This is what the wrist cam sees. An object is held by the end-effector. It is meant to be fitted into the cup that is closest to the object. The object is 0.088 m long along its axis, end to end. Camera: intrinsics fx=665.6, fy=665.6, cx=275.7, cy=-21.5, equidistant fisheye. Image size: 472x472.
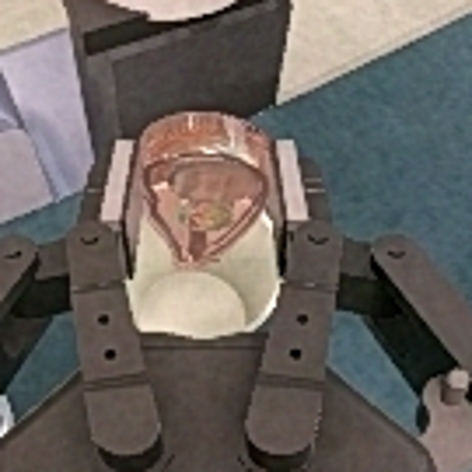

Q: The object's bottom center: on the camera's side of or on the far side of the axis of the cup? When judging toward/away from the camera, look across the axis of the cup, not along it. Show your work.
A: Bottom at [187, 257], cup at [190, 260]
Gap along the axis ≈ 14.6 mm
Pushed straight in, it lands at [188, 272]
Its miss has a component of 11.8 px towards the camera
Scale that way ≈ 2.24 px/mm
Offset = 11.8 / 2.24 = 5.3 mm
=> camera's side

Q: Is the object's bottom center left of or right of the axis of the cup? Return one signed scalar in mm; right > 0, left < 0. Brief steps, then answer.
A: Bottom at [187, 257], cup at [190, 260]
Gap along the axis ≈ 14.6 mm
Pushed straight in, it lands at [188, 272]
Its miss has a component of 2.5 px left
Scale that way ≈ 2.51 px/mm
Offset = 2.5 / 2.51 = 1.0 mm
=> -1.0
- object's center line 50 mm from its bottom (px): [195, 195]
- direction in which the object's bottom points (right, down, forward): [-0.16, 0.73, 0.66]
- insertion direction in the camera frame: [-0.10, 0.74, 0.66]
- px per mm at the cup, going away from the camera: 2.2
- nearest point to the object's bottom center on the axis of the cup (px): [190, 245]
